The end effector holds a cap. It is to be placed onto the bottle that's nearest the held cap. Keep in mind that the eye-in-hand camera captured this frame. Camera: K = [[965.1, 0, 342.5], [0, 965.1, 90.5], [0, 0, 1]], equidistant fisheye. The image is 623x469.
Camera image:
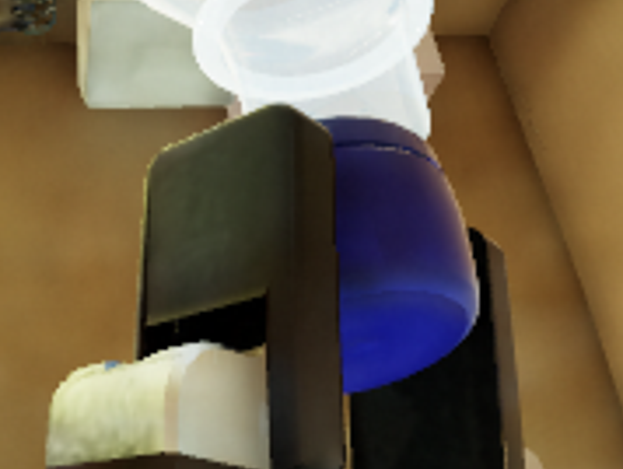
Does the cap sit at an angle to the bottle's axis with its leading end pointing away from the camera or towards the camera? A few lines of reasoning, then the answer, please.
If it were straight, the cap would be seen about 63° from end-on
It's seen about 56° from end-on
Its back end leans 63 - 56 = 7° towards the camera, so its leading end points away from the camera
=> Away
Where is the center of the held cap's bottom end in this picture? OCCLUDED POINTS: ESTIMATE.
(319, 190)
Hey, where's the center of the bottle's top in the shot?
(344, 143)
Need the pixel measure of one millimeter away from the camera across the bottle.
3.9
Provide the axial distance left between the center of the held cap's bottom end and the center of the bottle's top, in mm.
5.3
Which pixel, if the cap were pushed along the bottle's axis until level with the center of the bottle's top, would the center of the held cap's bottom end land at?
(310, 154)
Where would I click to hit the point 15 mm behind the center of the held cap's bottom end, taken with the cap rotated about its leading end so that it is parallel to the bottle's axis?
(345, 300)
